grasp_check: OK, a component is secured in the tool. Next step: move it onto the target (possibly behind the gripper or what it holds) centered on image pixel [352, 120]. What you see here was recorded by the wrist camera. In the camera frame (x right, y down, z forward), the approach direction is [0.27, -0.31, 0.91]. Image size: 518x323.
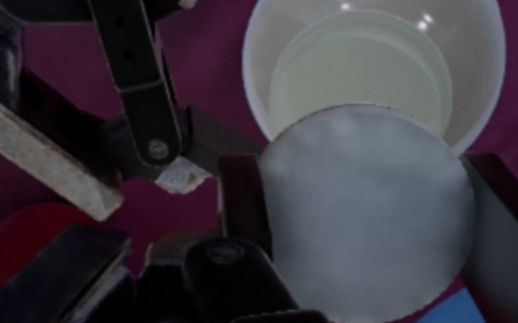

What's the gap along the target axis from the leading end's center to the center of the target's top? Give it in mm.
23.5 mm

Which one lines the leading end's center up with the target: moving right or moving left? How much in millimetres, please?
3.4 mm left

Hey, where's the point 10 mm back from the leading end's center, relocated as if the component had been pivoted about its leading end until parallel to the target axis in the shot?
[349, 226]

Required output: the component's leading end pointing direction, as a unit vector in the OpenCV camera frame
[0.06, -0.21, 0.97]

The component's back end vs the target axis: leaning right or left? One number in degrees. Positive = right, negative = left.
11

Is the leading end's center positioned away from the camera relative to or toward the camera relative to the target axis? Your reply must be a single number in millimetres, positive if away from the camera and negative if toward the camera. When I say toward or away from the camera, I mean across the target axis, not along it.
8.5

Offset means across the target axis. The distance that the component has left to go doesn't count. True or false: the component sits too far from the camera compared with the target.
True

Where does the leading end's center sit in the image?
[353, 204]

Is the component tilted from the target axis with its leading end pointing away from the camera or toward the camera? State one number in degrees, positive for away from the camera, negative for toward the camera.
8

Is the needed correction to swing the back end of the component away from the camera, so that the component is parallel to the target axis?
yes

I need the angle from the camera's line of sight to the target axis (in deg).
18

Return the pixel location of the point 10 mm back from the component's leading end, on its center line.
[361, 221]

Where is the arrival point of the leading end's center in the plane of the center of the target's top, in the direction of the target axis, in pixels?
[361, 161]
